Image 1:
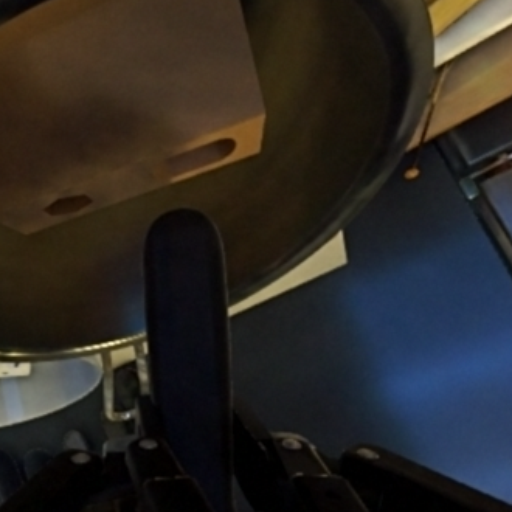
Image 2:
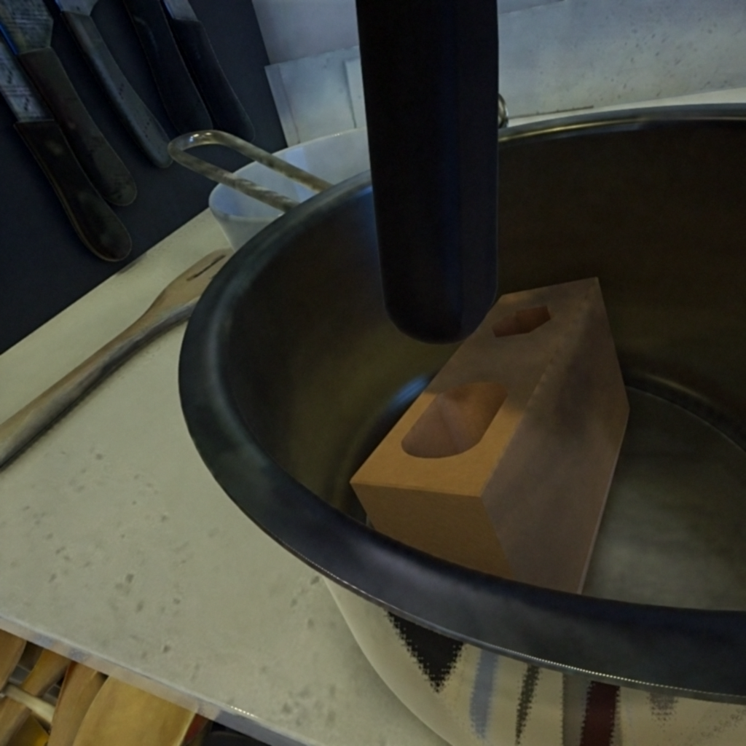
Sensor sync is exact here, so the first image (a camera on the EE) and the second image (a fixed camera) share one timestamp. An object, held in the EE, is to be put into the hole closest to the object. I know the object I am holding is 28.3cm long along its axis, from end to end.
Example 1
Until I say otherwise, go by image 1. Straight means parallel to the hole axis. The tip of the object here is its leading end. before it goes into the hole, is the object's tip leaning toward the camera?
no
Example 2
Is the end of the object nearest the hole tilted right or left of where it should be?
right
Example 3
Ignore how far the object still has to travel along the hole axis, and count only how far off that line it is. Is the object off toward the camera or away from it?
away
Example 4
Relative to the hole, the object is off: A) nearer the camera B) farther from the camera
B
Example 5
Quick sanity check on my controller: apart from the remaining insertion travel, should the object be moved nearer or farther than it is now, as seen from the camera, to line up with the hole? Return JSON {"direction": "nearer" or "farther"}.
{"direction": "nearer"}
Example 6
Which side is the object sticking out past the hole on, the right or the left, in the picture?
left
